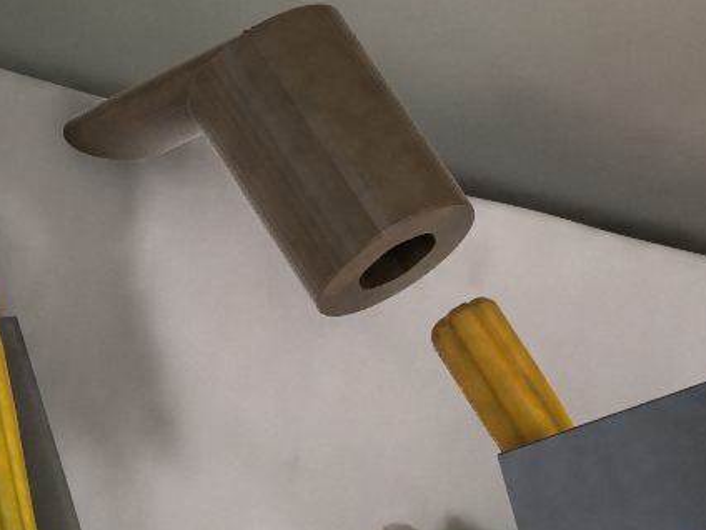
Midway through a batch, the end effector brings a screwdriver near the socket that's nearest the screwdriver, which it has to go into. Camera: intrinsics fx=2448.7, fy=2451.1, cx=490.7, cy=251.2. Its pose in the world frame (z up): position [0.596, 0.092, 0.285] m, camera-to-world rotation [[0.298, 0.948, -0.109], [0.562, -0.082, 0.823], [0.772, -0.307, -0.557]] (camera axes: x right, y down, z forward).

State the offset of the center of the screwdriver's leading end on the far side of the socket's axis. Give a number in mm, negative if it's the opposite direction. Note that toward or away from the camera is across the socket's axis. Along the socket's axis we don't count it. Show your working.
Leading end at (457,313), socket at (397,261)
Gap along the axis ≈ 13.4 mm
Pushed straight in, it lands at (413,248)
Its miss has a component of 1.9 px towards the camera
Scale that way ≈ 1.87 px/mm
Offset = 1.9 / 1.87 = 1.0 mm
Answer: -1.0
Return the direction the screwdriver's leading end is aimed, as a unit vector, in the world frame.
[-0.95, 0.01, -0.33]
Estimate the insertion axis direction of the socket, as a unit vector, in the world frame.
[-0.94, 0.00, -0.33]
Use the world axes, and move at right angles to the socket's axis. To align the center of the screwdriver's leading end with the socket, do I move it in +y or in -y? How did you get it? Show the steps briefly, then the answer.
Move right ≈ -3.4 mm, along [-0.28, 0.54, 0.80]
Move away from the camera ≈ 1.0 mm, along [0.18, 0.84, -0.51]
y: -3.4 × 0.54 + 1.0 × 0.84 = -1.0 mm
Answer: -y
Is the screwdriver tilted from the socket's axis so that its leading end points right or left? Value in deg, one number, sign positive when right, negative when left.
1
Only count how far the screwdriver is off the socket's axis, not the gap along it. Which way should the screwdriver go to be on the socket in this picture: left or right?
left
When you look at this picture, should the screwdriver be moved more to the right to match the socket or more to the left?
left
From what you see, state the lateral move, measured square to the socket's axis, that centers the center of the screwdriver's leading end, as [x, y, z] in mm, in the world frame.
[1.1, -0.9, -3.2]
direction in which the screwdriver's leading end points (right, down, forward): [-0.53, -0.80, 0.29]
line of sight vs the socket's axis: 72 degrees
